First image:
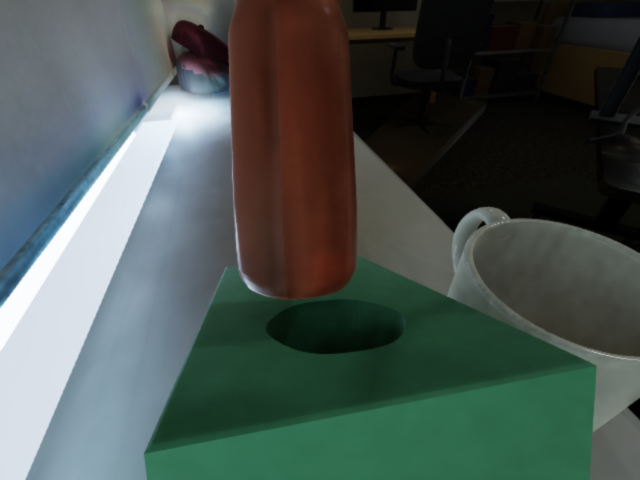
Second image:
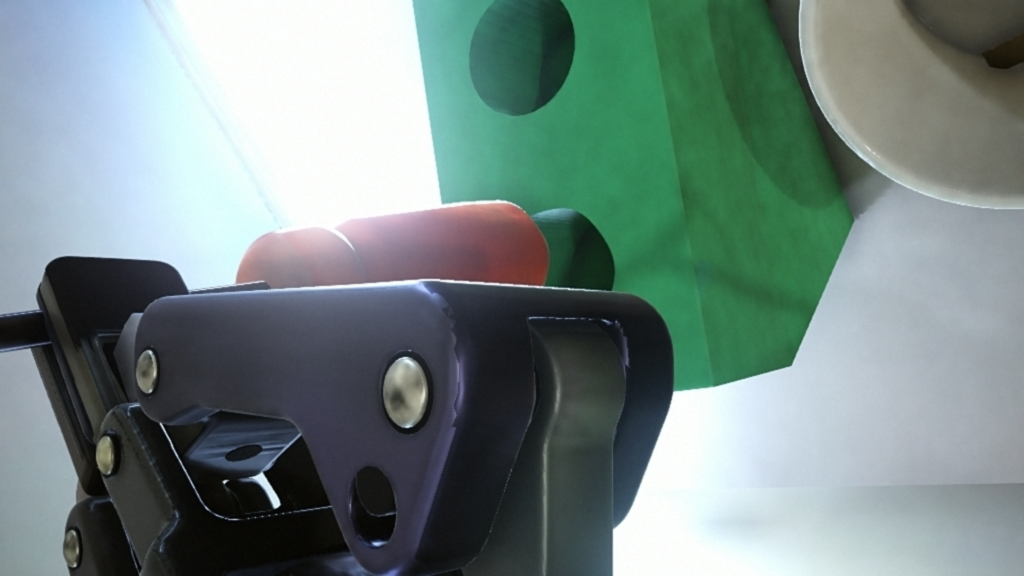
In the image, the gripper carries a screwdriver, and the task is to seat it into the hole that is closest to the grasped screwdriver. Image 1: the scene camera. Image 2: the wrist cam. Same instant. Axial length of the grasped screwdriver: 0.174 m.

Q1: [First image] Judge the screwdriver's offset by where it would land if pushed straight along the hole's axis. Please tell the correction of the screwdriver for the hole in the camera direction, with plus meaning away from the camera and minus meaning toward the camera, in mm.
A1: -4.4 mm
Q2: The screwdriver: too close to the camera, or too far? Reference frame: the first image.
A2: Too far
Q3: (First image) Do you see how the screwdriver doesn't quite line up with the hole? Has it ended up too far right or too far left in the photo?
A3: It's ended up too far left.
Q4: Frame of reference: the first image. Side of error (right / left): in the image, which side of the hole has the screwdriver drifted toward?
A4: Left
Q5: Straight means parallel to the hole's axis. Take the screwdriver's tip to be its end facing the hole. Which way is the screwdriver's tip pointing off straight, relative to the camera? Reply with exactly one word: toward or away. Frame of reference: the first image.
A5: away
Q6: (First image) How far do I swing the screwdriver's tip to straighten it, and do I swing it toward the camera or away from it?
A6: 5.6°, toward the camera
